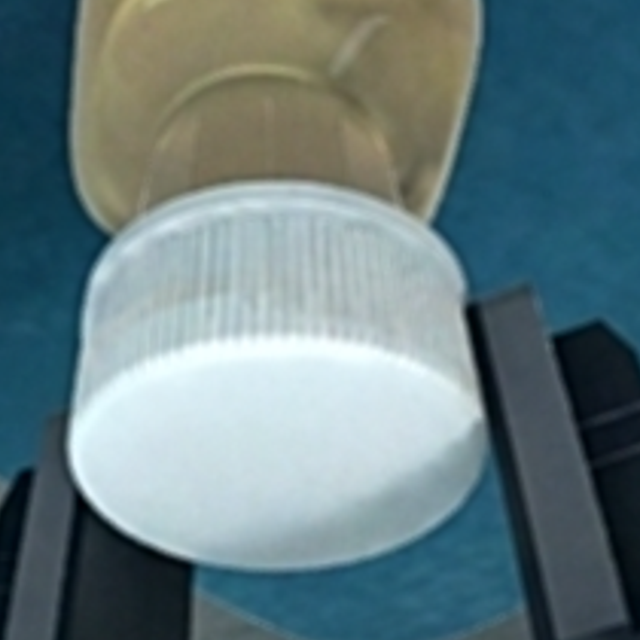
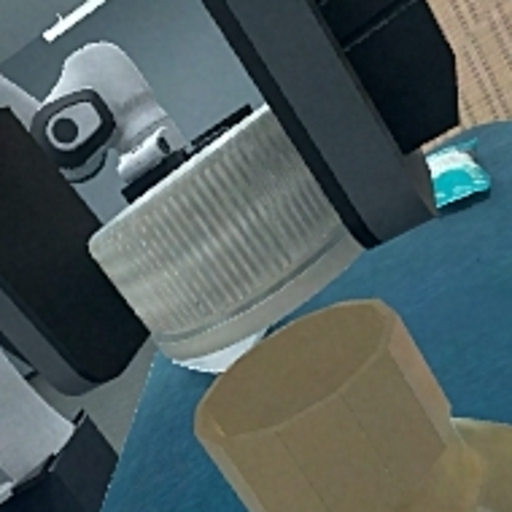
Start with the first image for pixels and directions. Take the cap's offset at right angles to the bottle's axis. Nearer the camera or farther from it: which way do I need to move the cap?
Farther from it.
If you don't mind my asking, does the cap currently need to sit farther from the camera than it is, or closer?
farther
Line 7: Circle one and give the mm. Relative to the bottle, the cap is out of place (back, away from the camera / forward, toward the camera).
Forward, toward the camera, 6.0 mm
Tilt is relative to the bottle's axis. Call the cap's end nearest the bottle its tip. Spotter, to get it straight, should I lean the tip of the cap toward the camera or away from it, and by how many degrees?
Away from the camera, 4°
